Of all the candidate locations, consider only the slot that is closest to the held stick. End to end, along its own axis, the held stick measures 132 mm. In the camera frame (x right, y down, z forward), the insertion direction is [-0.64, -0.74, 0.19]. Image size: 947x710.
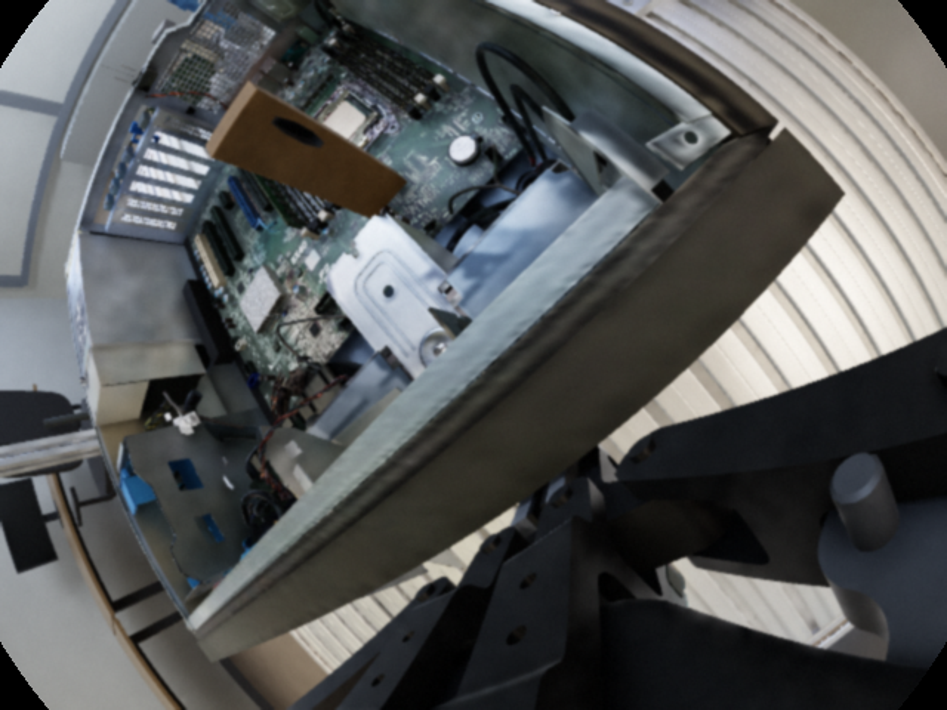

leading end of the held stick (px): [450, 313]
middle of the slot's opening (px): [299, 132]
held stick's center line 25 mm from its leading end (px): [494, 366]
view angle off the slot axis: 37°
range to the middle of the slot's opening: 21.5 cm
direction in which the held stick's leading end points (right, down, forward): [-0.61, -0.74, 0.29]
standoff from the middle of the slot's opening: 130.7 mm
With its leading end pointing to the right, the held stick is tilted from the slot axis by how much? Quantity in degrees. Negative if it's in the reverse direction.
+1
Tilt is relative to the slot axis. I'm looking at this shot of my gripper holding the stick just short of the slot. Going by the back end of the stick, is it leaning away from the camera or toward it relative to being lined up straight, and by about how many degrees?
Toward the camera, 6°
